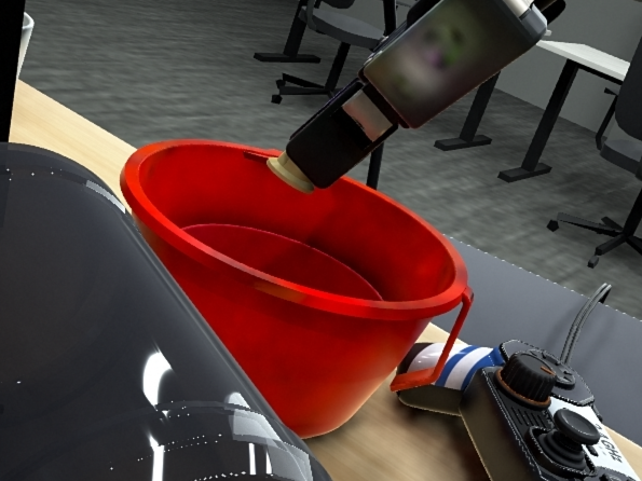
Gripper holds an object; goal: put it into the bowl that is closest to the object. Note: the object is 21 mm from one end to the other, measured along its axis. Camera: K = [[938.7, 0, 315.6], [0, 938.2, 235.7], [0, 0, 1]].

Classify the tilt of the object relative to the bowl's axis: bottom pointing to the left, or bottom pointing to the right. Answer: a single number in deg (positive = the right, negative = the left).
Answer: -15
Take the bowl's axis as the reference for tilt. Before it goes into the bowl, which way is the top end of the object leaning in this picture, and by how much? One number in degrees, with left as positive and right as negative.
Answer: -15°
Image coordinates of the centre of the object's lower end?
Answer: (289, 177)
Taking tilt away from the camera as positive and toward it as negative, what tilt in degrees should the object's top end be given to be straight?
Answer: -4°
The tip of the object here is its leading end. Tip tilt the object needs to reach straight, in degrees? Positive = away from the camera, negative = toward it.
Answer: +4°
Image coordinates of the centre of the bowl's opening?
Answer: (300, 214)
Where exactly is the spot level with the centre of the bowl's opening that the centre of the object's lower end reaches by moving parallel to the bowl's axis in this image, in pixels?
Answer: (272, 224)
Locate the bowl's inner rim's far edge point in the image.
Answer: (315, 168)
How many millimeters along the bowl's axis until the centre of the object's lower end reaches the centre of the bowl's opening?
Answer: 20 mm
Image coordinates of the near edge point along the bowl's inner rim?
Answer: (280, 278)
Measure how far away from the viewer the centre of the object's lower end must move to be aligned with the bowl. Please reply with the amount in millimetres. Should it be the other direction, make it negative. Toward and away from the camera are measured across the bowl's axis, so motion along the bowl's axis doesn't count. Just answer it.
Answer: +22
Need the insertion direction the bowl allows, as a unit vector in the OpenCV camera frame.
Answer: [-0.32, 0.88, 0.36]
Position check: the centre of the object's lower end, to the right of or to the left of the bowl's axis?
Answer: Left
